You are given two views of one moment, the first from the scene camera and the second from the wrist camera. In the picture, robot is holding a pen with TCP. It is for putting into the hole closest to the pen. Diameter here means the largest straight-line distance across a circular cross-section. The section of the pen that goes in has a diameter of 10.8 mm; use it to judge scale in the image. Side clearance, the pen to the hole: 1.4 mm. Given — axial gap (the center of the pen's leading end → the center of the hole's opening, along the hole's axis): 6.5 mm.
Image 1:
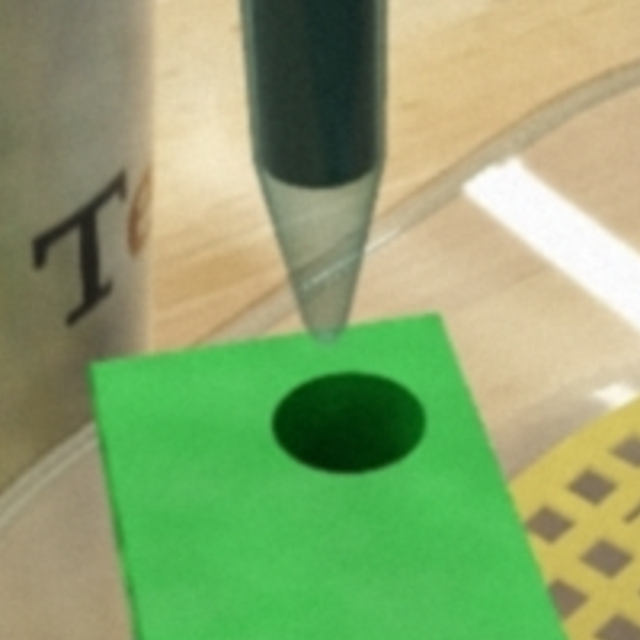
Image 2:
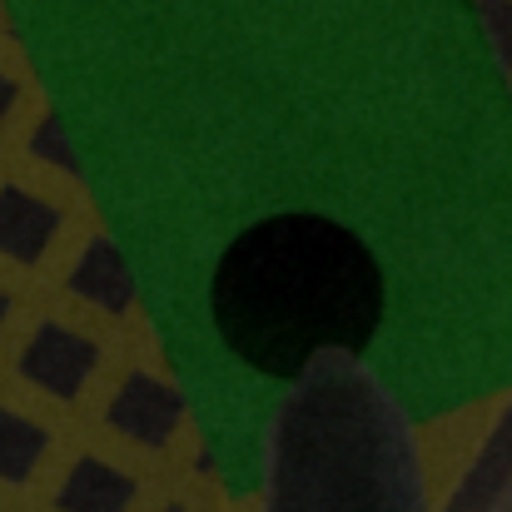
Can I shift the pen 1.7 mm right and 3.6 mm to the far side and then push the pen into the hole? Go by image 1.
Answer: No. That move goes the wrong way. Shift the pen 1.7 mm right and 3.6 mm to the near side. Then push it straight in.
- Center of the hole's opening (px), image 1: x=349, y=421
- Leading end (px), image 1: x=326, y=337
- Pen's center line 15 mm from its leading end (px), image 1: x=320, y=188
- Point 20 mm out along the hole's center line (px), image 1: x=343, y=229
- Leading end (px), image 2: x=332, y=362
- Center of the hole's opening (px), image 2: x=297, y=296
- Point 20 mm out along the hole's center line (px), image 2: x=303, y=383
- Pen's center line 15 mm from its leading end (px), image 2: x=338, y=433
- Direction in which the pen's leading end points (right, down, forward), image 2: [0.03, -0.15, 0.99]
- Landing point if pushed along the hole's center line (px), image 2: x=329, y=334
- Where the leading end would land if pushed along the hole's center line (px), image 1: x=328, y=395
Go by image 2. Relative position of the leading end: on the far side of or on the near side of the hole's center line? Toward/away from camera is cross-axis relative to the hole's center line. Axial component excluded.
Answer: Far side
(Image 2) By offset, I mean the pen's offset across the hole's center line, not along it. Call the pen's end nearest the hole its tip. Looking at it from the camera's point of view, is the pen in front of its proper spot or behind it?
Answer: behind
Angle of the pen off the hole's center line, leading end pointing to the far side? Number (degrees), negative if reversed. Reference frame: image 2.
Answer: 0
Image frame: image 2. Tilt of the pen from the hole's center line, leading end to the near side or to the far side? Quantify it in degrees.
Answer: 0 degrees
